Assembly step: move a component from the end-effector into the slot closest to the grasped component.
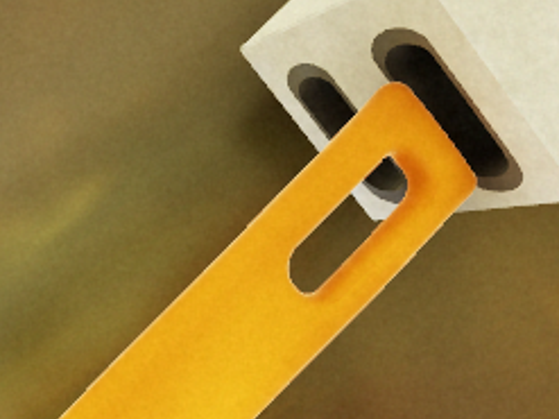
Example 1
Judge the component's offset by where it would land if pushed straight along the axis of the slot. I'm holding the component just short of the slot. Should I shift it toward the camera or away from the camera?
I should shift it toward the camera.
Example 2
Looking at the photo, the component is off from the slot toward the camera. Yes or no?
No
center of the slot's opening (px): (445, 112)
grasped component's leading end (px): (436, 130)
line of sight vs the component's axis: 56.9 deg
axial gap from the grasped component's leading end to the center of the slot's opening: 0.1 cm
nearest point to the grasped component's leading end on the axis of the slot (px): (441, 117)
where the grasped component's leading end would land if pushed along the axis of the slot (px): (441, 125)
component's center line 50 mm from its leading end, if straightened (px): (207, 364)
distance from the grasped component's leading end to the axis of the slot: 0.3 cm
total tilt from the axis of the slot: 1.3 deg
